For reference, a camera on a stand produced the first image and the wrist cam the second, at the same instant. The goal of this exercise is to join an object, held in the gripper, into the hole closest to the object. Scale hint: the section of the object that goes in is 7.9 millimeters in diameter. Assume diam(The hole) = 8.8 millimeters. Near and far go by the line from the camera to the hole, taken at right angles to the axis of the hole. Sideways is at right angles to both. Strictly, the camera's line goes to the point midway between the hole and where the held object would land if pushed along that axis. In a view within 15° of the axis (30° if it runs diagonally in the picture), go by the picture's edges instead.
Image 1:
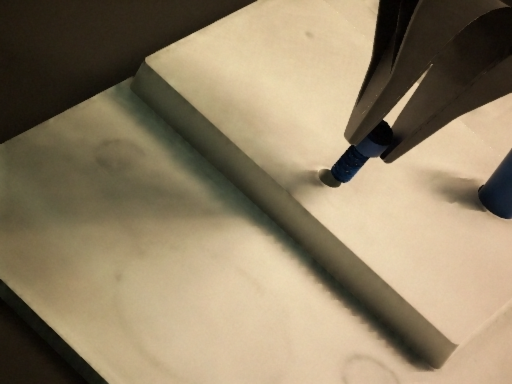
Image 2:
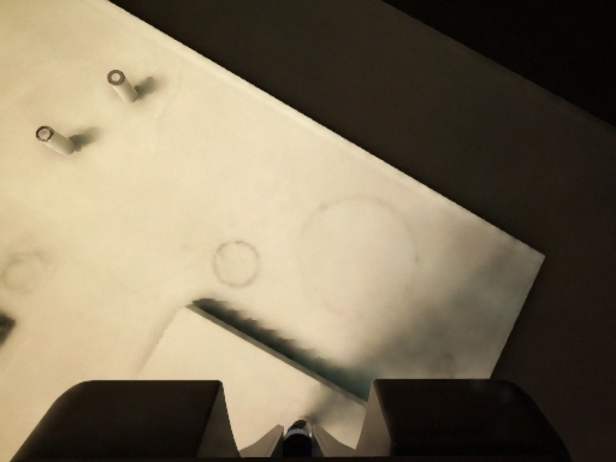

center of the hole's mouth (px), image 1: x=329, y=177
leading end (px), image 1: x=340, y=174
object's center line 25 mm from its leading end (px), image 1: x=374, y=135
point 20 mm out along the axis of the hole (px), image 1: x=355, y=139
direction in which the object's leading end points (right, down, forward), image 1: [-0.44, 0.53, 0.73]
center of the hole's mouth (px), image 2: x=300, y=430
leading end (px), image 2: x=295, y=434
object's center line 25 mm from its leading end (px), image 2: x=297, y=449
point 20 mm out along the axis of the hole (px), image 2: x=304, y=451
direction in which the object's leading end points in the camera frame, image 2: [-0.06, 0.28, 0.96]
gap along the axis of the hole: 3 mm
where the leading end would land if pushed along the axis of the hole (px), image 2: x=295, y=431
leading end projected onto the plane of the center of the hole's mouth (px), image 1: x=336, y=180
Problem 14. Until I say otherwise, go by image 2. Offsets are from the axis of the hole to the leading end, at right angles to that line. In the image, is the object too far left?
Yes
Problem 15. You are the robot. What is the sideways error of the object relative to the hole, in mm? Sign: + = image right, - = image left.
-3 mm
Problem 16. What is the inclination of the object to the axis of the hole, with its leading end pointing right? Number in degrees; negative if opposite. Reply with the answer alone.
0
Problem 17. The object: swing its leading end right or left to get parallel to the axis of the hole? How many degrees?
0°
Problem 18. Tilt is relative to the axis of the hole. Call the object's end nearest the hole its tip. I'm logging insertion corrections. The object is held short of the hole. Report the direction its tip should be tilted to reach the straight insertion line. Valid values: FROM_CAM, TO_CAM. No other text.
TO_CAM
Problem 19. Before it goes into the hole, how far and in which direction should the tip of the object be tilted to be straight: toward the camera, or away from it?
10° toward the camera
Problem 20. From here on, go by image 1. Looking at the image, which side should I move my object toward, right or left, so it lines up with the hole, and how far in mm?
Left, 2 mm
